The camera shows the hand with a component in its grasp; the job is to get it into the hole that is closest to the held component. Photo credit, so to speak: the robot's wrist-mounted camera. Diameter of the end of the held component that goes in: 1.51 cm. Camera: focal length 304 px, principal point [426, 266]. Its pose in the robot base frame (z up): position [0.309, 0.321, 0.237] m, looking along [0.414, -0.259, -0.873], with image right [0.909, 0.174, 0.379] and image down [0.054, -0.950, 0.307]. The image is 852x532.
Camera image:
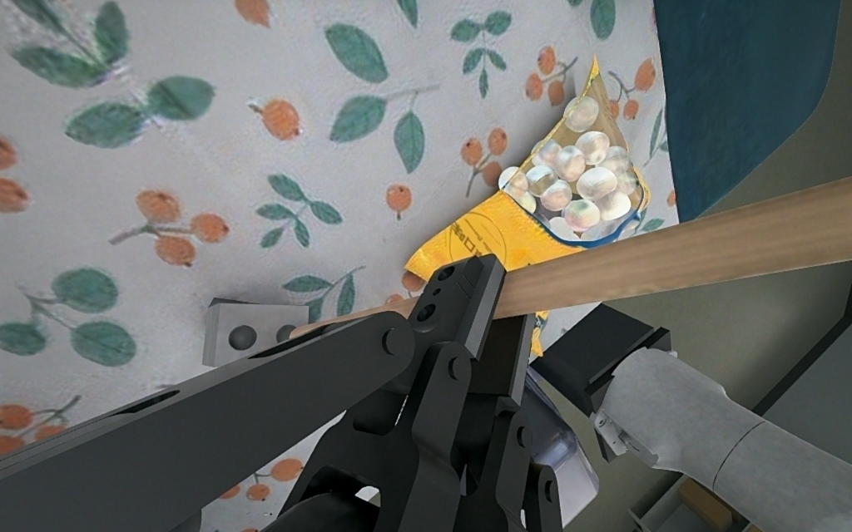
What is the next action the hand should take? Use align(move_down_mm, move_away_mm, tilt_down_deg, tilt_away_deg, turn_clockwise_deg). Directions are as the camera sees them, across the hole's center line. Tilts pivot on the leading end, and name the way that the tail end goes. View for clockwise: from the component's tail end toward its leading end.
align(-2.1, -2.0, 4, -2, 0)
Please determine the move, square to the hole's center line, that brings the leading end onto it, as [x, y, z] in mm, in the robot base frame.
[-1.9, 2.1, -0.4]
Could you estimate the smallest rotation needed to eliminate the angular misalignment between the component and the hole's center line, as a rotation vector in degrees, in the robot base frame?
[4, -2, 0]
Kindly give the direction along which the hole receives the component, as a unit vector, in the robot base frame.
[-0.34, -0.47, -0.81]
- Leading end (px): [300, 338]
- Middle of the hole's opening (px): [288, 335]
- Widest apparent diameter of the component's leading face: 23 px
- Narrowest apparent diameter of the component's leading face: 22 px
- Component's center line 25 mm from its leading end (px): [318, 334]
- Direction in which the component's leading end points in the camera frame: [-0.72, 0.25, 0.65]
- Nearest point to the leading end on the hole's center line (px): [297, 335]
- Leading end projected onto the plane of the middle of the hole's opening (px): [290, 338]
